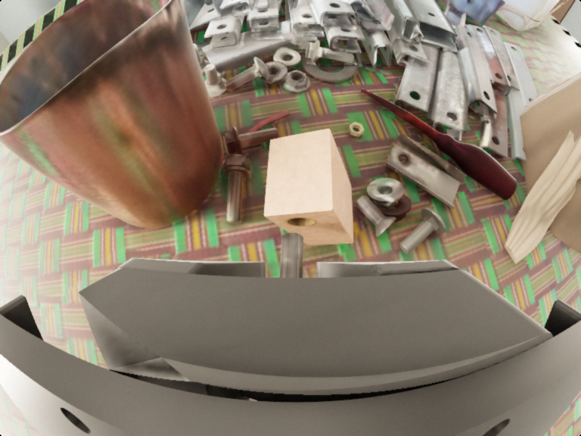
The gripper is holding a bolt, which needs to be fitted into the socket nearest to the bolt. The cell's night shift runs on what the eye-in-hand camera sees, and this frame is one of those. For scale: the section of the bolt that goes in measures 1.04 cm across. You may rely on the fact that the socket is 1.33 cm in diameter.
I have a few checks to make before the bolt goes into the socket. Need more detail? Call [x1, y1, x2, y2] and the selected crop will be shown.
[230, 200, 330, 300]
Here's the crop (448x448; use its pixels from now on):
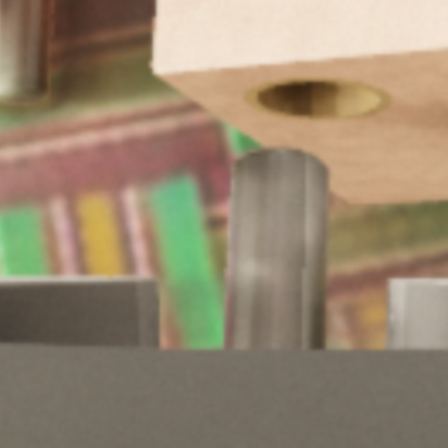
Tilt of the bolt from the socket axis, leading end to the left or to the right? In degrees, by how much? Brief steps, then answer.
Leading end at (280, 158)
10 mm back along its center line: (277, 251)
If it were straight, that would be at (277, 252)
The difference has a component of 0.4 px to the right
At about 9.74 px/mm, that's 0.4 / 9.74 = 0.0 mm
Its tail end leans asin(0.0 / 10) = 0° that way
=> 0°
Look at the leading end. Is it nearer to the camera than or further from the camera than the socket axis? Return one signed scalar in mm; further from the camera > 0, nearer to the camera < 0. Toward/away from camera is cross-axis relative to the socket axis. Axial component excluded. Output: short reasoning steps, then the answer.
Leading end at (280, 158), socket at (317, 100)
Gap along the axis ≈ 6.6 mm
Pushed straight in, it lands at (282, 98)
Its miss has a component of 1.0 px nearer to the camera
Scale that way ≈ 2.71 px/mm
Offset = 1.0 / 2.71 = 0.4 mm
=> -0.4
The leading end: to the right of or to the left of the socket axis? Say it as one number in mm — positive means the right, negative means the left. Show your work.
Leading end at (280, 158), socket at (317, 100)
Gap along the axis ≈ 6.6 mm
Pushed straight in, it lands at (282, 98)
Its miss has a component of 35.0 px to the left
Scale that way ≈ 9.36 px/mm
Offset = 35.0 / 9.36 = 3.7 mm
=> -3.7
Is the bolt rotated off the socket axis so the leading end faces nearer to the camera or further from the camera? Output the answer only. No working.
Further
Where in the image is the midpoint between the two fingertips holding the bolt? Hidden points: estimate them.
(273, 338)
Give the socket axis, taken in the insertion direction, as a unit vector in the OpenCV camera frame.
[0.04, -0.95, 0.30]
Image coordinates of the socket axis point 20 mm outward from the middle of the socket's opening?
(312, 286)
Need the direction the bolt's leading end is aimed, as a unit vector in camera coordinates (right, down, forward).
[0.03, -0.93, 0.37]
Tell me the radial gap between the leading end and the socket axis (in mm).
3.8 mm
